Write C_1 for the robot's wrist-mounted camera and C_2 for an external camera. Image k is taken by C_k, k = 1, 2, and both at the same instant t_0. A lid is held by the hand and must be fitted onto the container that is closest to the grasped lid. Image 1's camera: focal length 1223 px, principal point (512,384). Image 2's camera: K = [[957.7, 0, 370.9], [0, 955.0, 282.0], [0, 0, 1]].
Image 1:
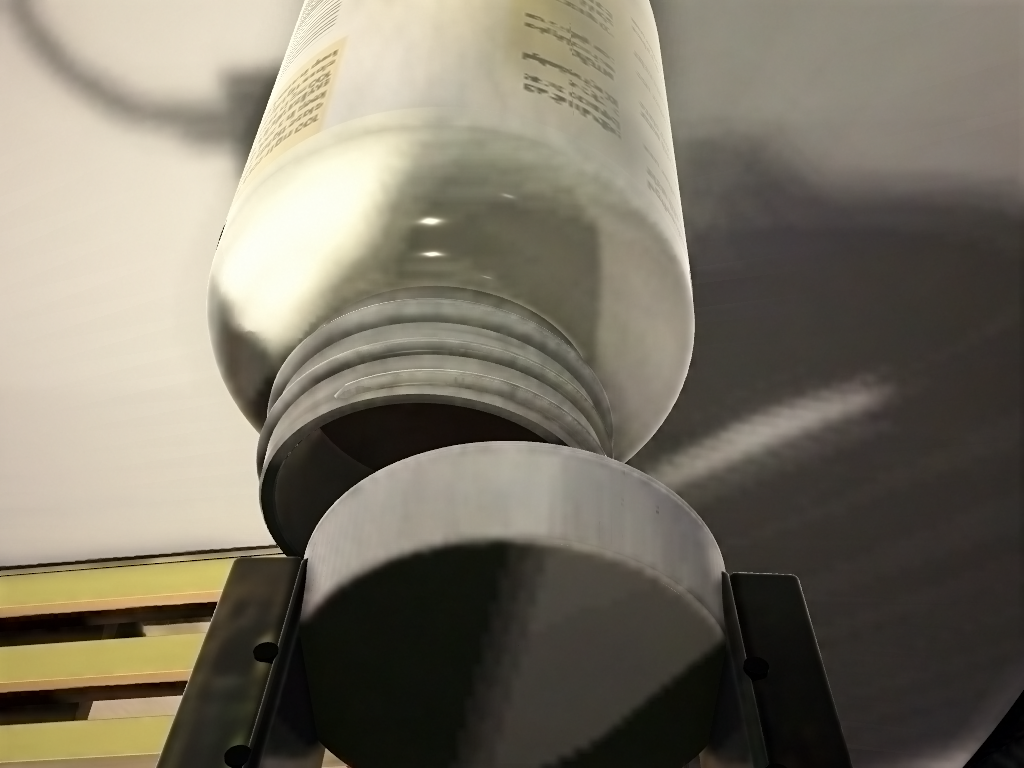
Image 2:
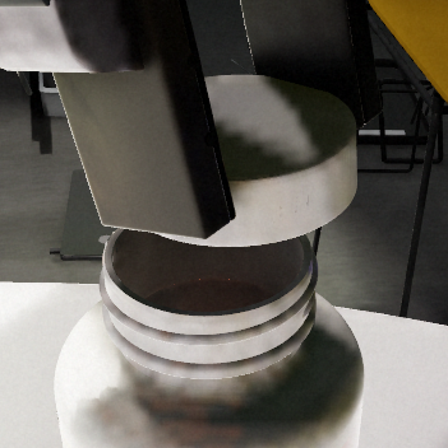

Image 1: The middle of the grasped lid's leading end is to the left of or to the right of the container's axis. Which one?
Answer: right
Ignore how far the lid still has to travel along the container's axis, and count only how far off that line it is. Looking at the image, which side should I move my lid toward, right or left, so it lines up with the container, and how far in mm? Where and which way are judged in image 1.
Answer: Left, 9 mm
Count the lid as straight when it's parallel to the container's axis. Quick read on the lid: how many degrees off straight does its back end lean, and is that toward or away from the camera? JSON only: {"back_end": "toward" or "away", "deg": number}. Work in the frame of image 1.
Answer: {"back_end": "toward", "deg": 3.8}
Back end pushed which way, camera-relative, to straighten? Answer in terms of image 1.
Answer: Away from the camera.
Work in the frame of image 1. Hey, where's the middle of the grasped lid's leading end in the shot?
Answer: (513,594)
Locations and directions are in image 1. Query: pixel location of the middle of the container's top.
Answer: (431,515)
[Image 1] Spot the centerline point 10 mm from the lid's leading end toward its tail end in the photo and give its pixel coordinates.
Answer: (510,681)
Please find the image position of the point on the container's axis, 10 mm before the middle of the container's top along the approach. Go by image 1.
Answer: (422,596)
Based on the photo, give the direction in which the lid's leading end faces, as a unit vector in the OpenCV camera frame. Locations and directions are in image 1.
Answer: [0.03, -0.64, 0.77]
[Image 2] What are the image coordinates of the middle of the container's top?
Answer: (208,251)
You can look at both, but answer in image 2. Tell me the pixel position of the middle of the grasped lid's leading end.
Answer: (238,182)
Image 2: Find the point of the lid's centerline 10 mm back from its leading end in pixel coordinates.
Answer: (235,129)
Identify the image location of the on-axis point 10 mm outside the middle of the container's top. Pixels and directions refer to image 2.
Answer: (206,201)
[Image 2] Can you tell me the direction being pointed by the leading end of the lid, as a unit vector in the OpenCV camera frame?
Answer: [-0.02, 0.82, 0.58]
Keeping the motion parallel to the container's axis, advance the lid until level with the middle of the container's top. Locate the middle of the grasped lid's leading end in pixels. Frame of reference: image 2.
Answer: (239,228)
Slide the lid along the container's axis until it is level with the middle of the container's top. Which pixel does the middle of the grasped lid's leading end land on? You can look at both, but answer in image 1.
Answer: (516,518)
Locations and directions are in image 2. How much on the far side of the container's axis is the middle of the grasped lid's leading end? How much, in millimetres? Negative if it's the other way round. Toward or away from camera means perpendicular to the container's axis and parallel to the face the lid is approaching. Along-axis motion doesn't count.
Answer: 7
